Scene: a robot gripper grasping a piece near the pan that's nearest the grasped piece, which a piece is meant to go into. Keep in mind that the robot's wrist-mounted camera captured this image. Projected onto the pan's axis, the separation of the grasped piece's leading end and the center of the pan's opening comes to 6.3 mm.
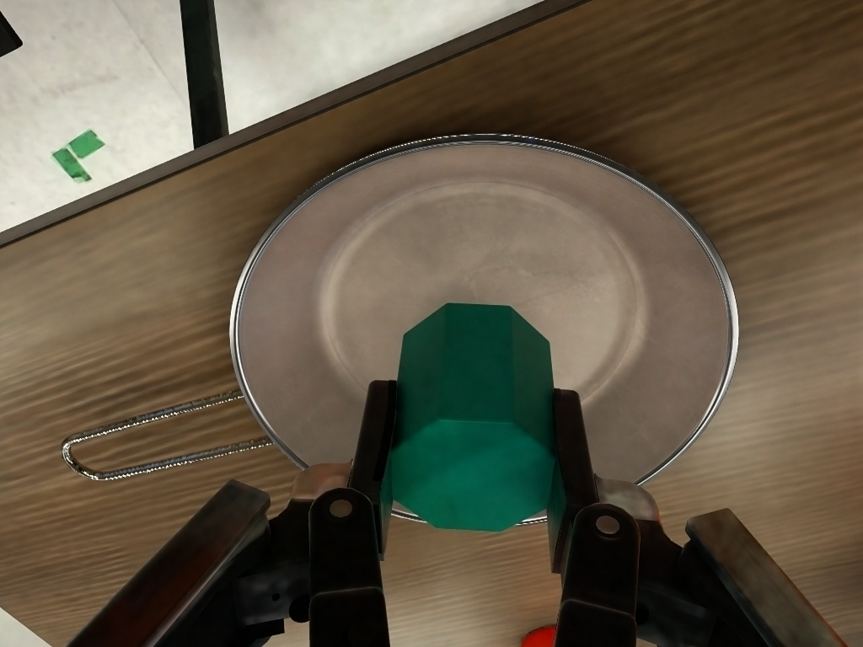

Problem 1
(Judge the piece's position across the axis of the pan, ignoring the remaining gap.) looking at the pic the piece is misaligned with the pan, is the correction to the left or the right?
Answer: to the right
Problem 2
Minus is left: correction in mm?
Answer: 1 mm
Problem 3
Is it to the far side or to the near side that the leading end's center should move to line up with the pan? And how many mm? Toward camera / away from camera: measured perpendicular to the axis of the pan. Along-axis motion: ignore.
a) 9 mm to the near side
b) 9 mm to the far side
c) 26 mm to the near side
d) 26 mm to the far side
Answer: b
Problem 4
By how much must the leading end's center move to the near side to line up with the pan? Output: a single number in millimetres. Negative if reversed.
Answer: -9
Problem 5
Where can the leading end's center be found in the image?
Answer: [474, 359]
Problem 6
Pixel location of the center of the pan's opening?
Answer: [479, 369]
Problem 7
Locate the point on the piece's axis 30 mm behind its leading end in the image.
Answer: [472, 446]
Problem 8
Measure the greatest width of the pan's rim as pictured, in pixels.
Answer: 486 px
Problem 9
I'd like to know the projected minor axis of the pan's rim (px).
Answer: 373 px
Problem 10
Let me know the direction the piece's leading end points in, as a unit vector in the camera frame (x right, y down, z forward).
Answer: [0.06, -0.63, 0.78]
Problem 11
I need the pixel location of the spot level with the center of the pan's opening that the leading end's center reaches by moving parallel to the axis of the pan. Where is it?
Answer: [474, 344]
